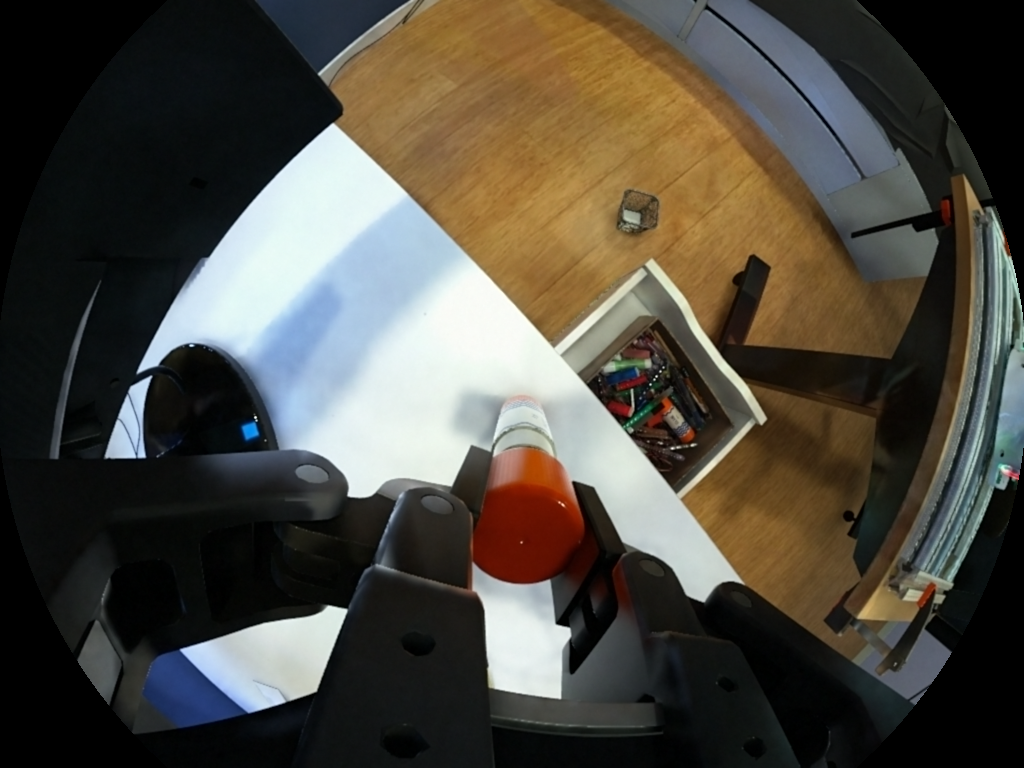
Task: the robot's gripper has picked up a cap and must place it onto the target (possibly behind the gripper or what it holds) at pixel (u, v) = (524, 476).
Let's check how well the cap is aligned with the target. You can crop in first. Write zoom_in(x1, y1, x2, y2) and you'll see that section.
zoom_in(420, 400, 610, 590)
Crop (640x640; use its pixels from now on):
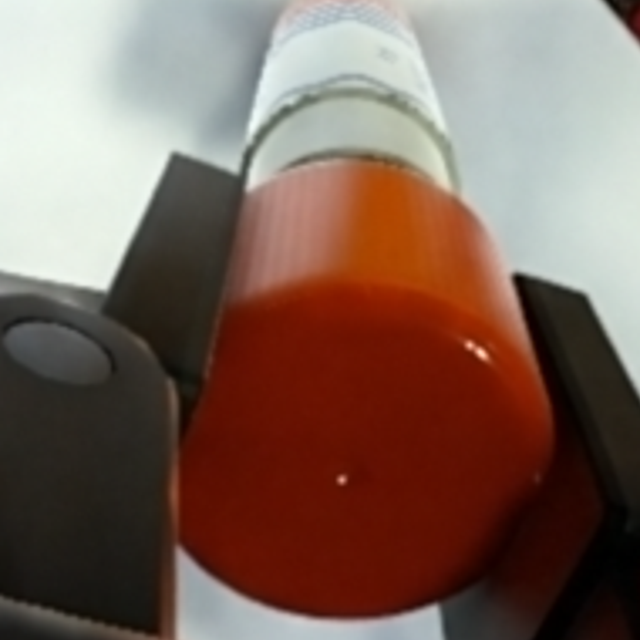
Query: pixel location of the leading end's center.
[347, 314]
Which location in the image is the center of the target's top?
[350, 256]
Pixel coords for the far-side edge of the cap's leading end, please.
[351, 453]
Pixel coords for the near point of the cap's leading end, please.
[342, 158]
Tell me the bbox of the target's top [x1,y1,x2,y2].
[234, 146, 464, 358]
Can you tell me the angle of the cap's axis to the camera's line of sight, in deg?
25°
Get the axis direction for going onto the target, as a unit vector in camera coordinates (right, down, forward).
[0.02, -0.12, 0.99]
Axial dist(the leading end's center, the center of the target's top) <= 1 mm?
no
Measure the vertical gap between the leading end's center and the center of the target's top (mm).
24.1 mm
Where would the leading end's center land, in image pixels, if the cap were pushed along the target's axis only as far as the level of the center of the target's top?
[345, 215]
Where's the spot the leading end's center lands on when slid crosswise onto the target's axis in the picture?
[353, 362]
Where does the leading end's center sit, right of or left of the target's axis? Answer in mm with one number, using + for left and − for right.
0.4
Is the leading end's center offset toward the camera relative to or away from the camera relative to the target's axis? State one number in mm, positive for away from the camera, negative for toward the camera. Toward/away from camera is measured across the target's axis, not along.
-4.4
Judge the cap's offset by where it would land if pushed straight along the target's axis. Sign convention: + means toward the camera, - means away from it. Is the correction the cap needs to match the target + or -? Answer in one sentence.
The correction is -.
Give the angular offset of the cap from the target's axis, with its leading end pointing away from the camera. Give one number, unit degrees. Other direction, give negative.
0
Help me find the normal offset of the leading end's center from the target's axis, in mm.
4.4 mm
